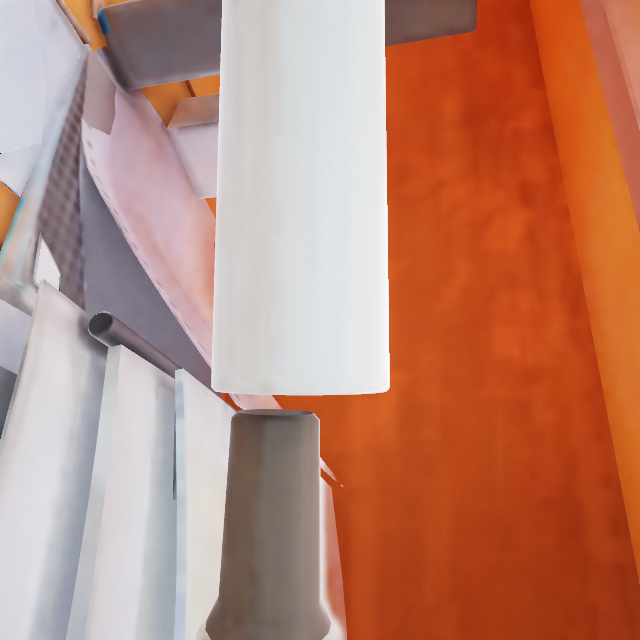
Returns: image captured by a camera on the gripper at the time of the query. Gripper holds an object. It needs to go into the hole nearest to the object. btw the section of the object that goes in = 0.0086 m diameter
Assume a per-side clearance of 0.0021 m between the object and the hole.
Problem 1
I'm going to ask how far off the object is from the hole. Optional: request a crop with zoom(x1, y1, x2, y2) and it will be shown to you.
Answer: zoom(120, 260, 500, 640)
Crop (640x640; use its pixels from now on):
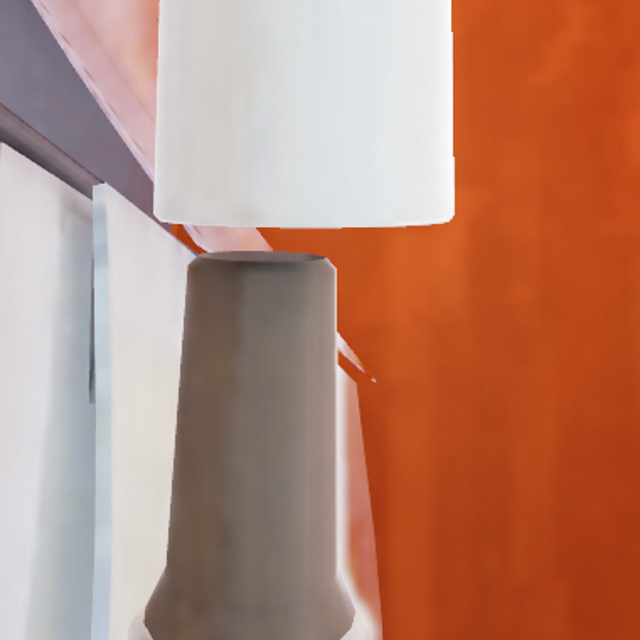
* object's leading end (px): (262, 256)
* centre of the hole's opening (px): (304, 217)
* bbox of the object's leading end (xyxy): [187, 250, 337, 263]
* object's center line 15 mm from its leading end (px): (253, 537)
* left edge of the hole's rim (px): (174, 218)
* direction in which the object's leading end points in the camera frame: [0.03, -1.00, 0.09]
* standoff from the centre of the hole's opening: 2.3 mm
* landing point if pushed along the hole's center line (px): (262, 214)
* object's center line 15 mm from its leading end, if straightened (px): (261, 537)
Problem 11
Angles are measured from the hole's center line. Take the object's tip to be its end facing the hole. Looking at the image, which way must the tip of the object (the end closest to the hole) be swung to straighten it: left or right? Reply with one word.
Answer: left
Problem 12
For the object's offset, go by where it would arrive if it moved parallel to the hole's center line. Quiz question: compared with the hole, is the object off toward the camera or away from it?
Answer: Away from it
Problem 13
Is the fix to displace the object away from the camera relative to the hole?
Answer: No
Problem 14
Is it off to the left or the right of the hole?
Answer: left
